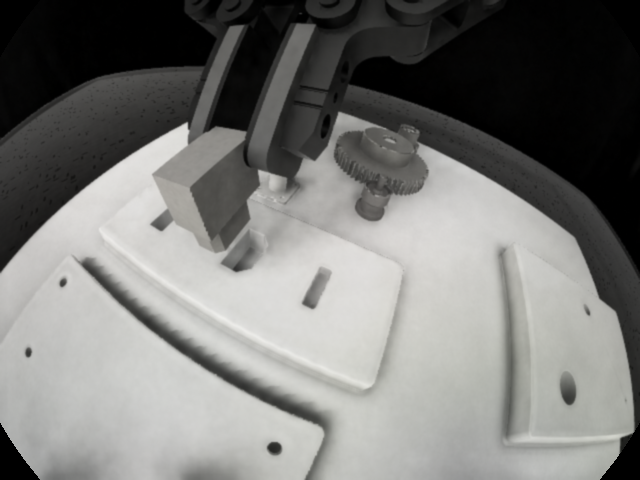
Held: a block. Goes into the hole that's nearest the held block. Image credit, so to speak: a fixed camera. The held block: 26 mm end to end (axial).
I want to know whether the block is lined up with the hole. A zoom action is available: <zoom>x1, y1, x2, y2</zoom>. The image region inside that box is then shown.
<zoom>70, 80, 330, 340</zoom>
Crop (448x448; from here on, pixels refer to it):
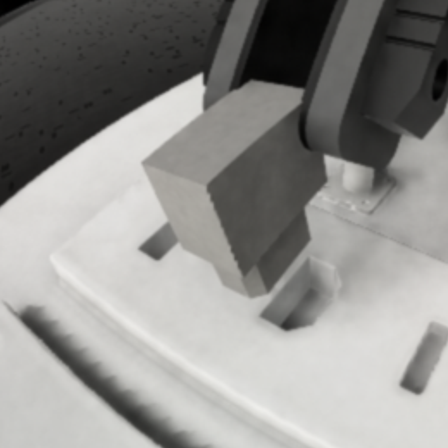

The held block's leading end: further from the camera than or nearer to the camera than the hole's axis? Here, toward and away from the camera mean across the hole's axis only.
Nearer

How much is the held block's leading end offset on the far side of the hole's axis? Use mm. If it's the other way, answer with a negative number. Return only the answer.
-4.9

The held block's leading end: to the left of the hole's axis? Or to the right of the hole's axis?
Left

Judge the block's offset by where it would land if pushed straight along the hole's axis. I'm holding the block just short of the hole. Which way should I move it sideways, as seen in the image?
Right.

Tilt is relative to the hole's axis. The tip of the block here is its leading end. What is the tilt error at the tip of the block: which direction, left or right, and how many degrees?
Right, 9°

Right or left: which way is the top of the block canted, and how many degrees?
Left, 9 degrees
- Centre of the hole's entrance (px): (305, 294)
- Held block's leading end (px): (270, 257)
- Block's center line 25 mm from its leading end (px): (231, 128)
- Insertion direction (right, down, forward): [-0.19, 0.65, 0.73]
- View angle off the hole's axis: 38°
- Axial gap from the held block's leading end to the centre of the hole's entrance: 16.7 mm
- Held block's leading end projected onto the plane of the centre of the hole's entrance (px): (278, 316)
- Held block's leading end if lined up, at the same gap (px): (303, 234)
